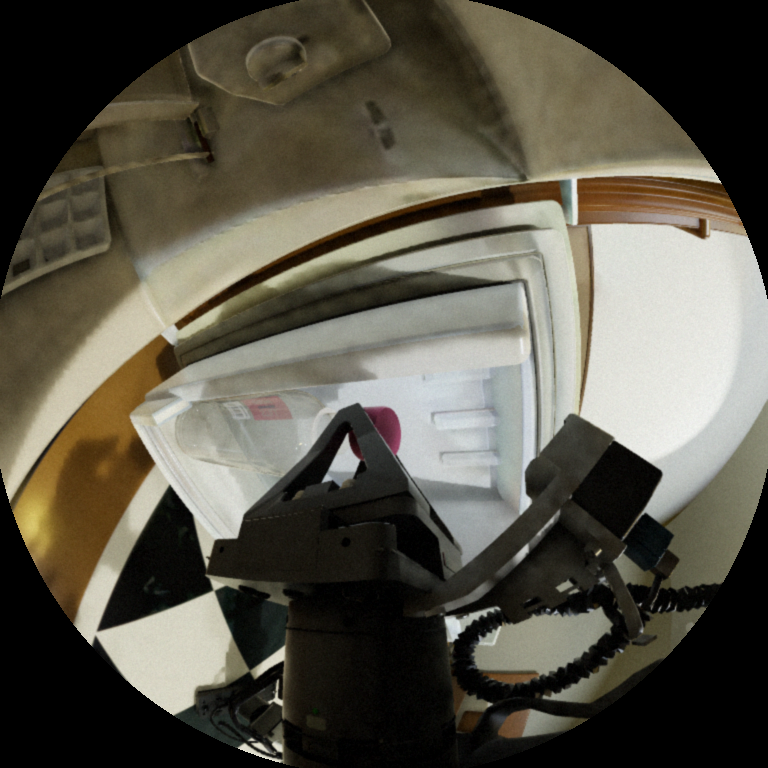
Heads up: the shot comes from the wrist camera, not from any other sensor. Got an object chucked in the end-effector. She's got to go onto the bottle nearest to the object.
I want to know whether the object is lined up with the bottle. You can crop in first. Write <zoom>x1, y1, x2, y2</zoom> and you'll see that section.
<zoom>320, 380, 420, 480</zoom>
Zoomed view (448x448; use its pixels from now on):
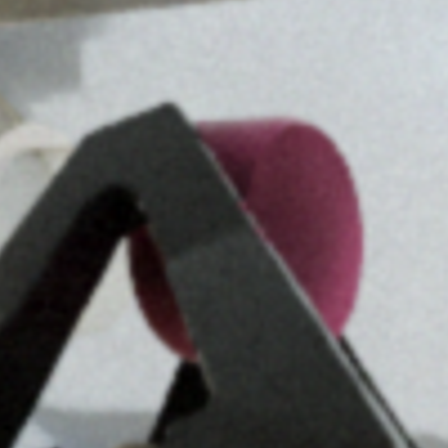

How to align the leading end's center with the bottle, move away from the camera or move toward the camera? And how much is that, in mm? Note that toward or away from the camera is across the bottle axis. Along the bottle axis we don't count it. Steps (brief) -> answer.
Leading end at (200, 242), bottle at (92, 239)
Gap along the axis ≈ 15.3 mm
Pushed straight on, it lands at (101, 243)
Its miss has a component of 8.5 px away from the camera
Scale that way ≈ 4.19 px/mm
Offset = 8.5 / 4.19 = 2.0 mm
So: Toward, 2.0 mm

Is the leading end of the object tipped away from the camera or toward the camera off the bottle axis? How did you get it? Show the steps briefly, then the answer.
If it were straight, the object would be seen about 61° from end-on
It's seen about 54° from end-on
Its rear end leans 61 - 54 = 7° toward the camera, so its leading end points away from the camera
So: Away
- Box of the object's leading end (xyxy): [123, 122, 265, 362]
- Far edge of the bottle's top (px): (143, 239)
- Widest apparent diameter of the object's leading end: 240 px
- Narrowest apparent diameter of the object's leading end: 141 px
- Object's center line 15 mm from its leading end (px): (301, 240)
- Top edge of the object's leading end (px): (198, 122)
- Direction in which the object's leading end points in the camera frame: [-0.85, 0.11, 0.51]
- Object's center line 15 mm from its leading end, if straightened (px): (307, 240)
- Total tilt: 6°
